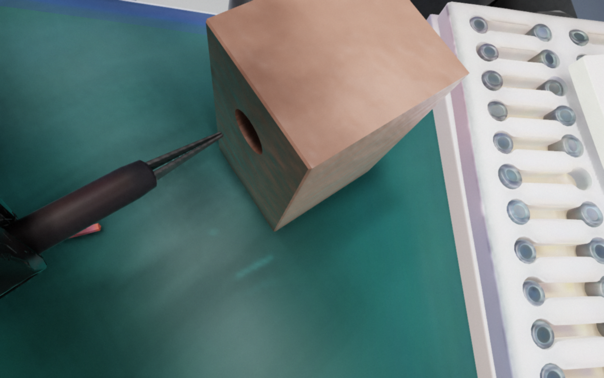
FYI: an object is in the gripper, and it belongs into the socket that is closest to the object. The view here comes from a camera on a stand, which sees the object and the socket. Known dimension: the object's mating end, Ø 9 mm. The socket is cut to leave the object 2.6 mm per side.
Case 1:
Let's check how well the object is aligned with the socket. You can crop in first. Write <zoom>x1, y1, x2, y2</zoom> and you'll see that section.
<zoom>80, 60, 270, 250</zoom>
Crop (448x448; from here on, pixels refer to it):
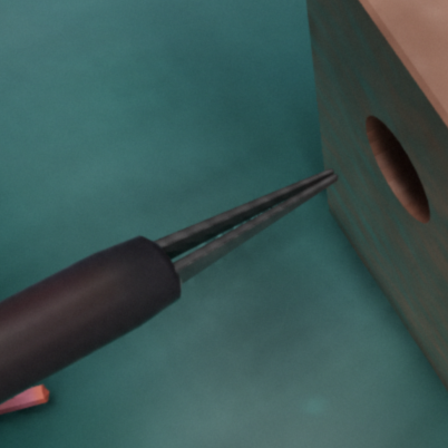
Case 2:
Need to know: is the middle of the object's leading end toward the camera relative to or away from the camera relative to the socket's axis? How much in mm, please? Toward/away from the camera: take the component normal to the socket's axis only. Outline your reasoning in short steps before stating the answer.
Leading end at [335, 173], socket at [397, 170]
Gap along the axis ≈ 5.8 mm
Pushed straight in, it lands at [376, 152]
Its miss has a component of 9.6 px away from the camera
Scale that way ≈ 2.09 px/mm
Offset = 9.6 / 2.09 = 4.6 mm
Answer: away, 4.6 mm
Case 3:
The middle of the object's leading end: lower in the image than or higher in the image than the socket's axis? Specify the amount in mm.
higher, 3.1 mm
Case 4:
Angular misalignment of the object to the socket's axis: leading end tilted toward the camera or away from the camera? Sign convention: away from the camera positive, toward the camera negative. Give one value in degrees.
+9
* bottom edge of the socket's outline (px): [425, 223]
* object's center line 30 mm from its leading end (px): [98, 300]
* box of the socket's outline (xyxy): [365, 115, 429, 223]
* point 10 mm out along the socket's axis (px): [323, 209]
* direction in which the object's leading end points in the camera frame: [0.73, -0.51, 0.45]
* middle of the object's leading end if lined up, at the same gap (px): [354, 193]
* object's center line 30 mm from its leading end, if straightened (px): [96, 297]
